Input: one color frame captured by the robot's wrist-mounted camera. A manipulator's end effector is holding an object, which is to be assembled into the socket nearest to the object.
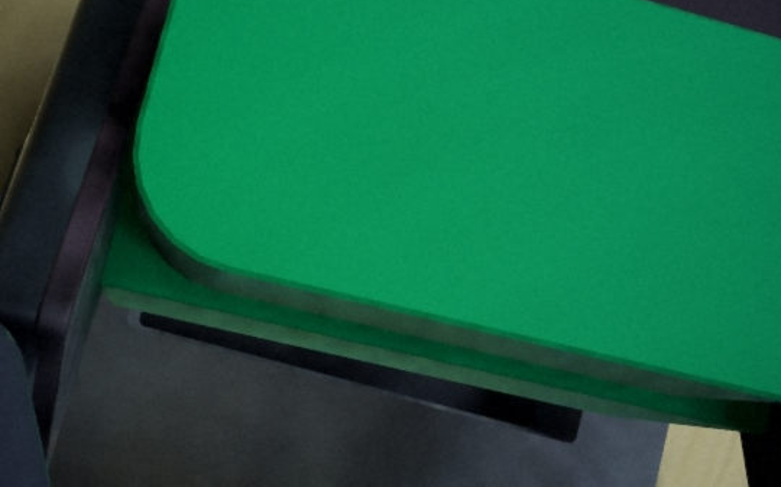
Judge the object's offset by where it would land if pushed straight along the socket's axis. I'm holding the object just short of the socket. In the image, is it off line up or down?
up
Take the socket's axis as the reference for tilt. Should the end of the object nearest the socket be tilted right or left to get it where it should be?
right
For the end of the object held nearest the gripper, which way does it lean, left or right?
right
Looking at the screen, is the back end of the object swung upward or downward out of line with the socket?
upward
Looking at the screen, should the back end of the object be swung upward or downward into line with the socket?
downward
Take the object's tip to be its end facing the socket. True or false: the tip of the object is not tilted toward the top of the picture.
True
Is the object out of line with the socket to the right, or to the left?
left
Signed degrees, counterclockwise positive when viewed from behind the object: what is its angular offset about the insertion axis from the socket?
+2
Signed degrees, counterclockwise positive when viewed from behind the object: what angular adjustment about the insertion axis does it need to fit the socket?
-2
